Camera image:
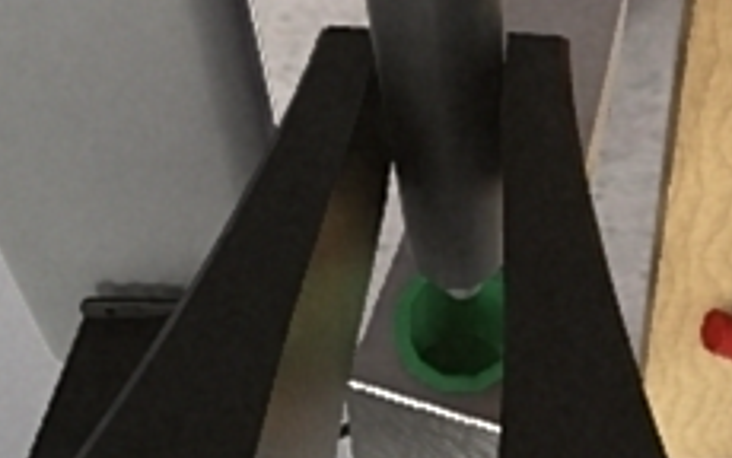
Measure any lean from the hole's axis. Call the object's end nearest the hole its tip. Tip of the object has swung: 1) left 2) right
2
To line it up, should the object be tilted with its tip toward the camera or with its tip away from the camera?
Tilt it 6.1° with its tip toward the camera.
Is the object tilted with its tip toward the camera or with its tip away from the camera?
It's tilted 6.1° with its tip away from the camera.
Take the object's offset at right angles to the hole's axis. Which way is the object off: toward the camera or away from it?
Toward the camera, 1.9 mm.
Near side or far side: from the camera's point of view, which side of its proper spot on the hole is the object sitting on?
Near side
